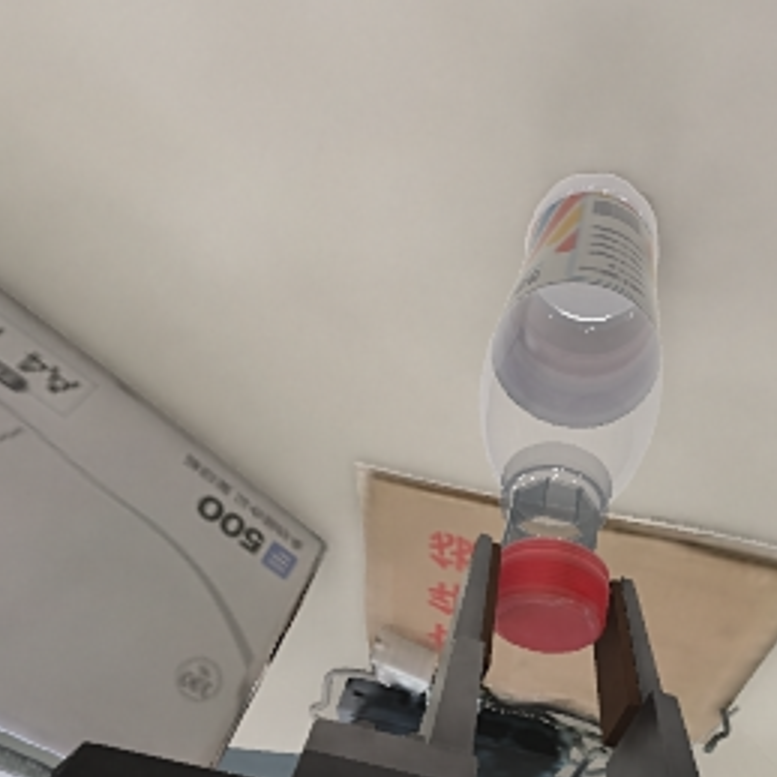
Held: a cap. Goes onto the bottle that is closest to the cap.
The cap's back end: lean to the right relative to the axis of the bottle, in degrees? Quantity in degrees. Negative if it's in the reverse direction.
-1

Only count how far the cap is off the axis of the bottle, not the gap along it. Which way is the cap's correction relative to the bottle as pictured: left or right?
Left

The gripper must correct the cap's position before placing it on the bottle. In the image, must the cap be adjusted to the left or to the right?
To the left

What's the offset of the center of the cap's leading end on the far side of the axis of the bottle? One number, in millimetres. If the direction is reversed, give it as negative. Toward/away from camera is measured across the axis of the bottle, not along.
4

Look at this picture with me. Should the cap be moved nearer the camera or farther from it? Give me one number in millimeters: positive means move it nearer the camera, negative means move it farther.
+4 mm

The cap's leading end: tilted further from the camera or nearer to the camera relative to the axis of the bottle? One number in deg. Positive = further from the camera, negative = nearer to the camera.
-7

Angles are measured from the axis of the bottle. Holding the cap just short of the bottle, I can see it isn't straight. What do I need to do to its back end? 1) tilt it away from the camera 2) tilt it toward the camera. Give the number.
2
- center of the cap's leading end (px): [552, 571]
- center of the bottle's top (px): [547, 546]
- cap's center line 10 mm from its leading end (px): [547, 602]
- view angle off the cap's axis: 56°
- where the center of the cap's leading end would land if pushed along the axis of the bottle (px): [554, 557]
